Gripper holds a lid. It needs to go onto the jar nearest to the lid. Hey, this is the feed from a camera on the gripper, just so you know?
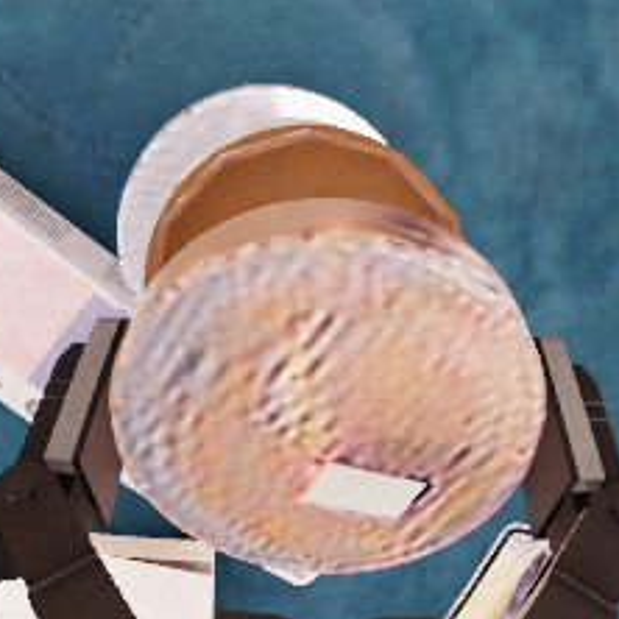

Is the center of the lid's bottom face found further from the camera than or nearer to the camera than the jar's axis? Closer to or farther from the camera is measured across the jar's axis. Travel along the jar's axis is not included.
further
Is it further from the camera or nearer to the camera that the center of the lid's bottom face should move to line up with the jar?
nearer
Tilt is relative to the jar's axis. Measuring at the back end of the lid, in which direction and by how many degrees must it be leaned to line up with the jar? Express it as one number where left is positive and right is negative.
-11°
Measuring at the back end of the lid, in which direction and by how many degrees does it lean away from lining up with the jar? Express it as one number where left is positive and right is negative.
+11°
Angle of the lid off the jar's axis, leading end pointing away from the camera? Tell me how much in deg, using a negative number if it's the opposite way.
-8
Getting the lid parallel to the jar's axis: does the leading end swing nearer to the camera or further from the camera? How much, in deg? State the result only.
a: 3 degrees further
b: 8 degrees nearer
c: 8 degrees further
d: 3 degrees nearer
c
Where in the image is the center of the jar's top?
(313, 302)
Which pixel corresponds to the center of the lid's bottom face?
(327, 392)
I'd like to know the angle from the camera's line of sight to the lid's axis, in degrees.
37
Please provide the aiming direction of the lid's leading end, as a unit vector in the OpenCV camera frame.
[0.01, -0.56, 0.83]
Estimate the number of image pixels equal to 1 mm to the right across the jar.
4.4
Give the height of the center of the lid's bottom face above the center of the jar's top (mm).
20.7
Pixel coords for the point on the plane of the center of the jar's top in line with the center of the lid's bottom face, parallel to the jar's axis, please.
(314, 353)
